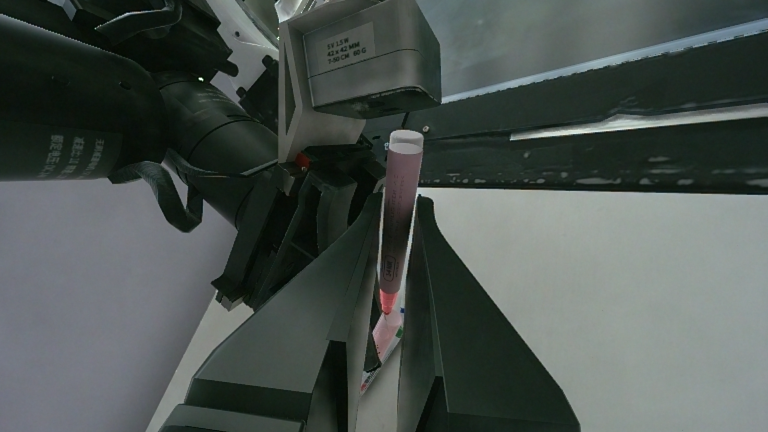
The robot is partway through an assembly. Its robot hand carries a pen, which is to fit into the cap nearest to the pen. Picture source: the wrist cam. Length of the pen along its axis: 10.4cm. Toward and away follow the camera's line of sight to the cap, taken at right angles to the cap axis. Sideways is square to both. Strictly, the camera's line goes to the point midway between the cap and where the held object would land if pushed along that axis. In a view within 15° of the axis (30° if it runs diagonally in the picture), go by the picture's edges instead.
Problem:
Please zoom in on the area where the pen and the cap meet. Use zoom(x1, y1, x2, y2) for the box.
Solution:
zoom(340, 250, 440, 350)
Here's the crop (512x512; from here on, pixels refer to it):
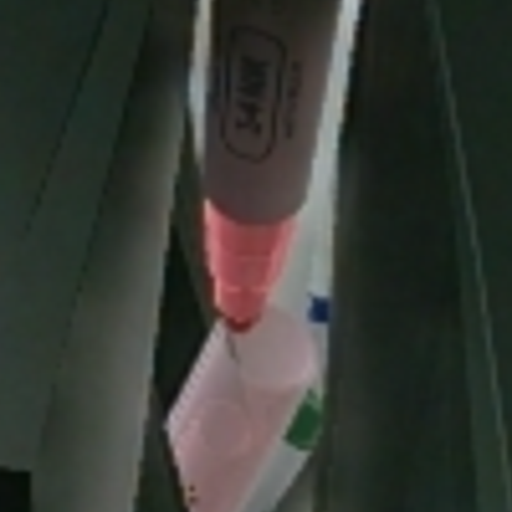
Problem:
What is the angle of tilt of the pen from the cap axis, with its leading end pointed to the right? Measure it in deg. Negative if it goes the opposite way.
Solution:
+11
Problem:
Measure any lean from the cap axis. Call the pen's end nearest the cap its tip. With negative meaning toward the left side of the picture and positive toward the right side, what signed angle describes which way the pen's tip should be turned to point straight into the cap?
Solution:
-11°
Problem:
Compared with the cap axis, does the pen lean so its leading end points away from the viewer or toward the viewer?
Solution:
away
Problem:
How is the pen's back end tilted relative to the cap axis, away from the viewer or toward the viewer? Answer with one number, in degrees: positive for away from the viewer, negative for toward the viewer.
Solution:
-14
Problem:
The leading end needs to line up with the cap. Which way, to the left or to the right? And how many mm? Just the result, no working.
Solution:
4 mm right
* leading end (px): (236, 329)
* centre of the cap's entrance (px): (268, 343)
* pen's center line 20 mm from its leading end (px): (249, 221)
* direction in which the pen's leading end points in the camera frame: [-0.06, 0.81, 0.58]
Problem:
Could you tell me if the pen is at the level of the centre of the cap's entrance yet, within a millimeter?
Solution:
yes
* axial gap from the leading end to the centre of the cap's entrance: 1 mm
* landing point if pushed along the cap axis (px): (234, 333)
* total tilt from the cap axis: 18°
